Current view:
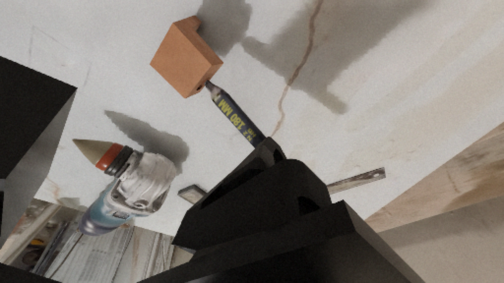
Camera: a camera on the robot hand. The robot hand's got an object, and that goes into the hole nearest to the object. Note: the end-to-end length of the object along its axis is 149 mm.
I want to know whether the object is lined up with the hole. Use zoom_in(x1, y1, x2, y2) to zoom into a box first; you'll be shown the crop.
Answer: zoom_in(170, 30, 270, 130)
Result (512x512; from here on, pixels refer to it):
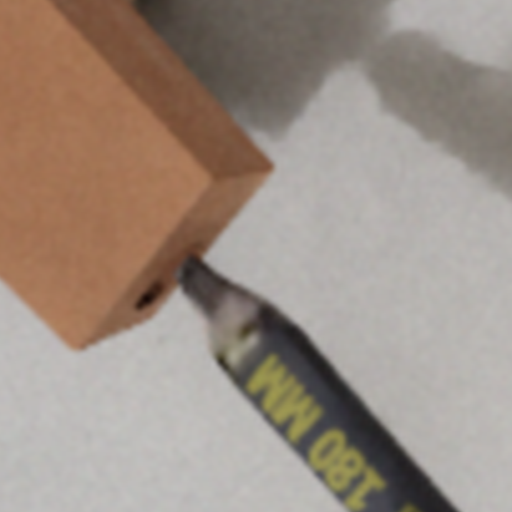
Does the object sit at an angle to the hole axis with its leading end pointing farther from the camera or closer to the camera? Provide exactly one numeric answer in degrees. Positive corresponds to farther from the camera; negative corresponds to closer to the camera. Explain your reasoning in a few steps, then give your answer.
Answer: If it were straight, the object would be seen about 78° from end-on
It's seen about 74° from end-on
Its tail end leans 78 - 74 = 4° closer to the camera, so its leading end points farther from the camera
=> +4
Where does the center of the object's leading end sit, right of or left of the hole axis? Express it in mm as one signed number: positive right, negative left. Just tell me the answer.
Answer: +3.1
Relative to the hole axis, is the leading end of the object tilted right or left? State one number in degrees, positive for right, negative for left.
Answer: +2
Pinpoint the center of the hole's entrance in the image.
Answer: (167, 276)
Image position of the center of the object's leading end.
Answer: (183, 264)
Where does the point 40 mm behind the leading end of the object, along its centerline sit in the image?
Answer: (362, 466)
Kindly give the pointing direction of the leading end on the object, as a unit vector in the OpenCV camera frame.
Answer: [-0.66, -0.74, -0.15]
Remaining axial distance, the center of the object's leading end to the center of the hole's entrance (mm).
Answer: 0.9 mm
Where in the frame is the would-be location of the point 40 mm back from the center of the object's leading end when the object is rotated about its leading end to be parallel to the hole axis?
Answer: (368, 459)
